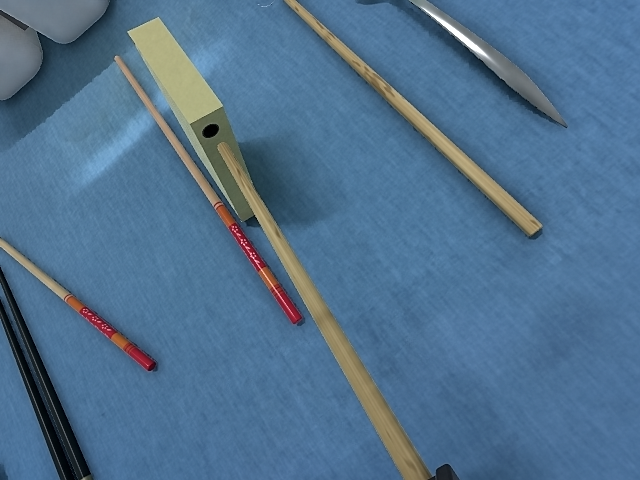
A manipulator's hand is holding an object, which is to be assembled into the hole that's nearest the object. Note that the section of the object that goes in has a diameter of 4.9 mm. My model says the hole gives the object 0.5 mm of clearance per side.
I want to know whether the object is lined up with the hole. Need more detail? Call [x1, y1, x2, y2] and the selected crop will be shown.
[180, 80, 280, 180]
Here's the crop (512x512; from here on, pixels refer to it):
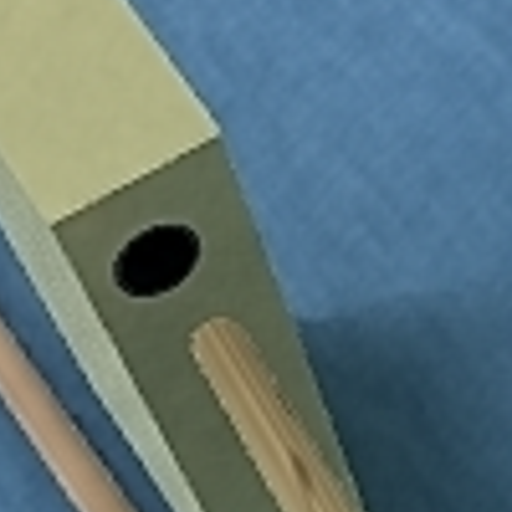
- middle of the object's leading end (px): (213, 333)
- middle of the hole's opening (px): (157, 261)
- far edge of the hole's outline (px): (172, 282)
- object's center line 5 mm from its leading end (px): (242, 382)
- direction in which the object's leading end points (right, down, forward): [-0.51, -0.79, 0.34]
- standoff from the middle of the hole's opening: 7.8 mm
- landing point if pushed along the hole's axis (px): (163, 260)
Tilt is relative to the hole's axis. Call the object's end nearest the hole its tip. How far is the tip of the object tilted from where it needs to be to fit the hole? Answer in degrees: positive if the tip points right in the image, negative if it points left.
+3°
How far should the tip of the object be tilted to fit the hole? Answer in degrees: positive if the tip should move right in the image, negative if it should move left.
-3°
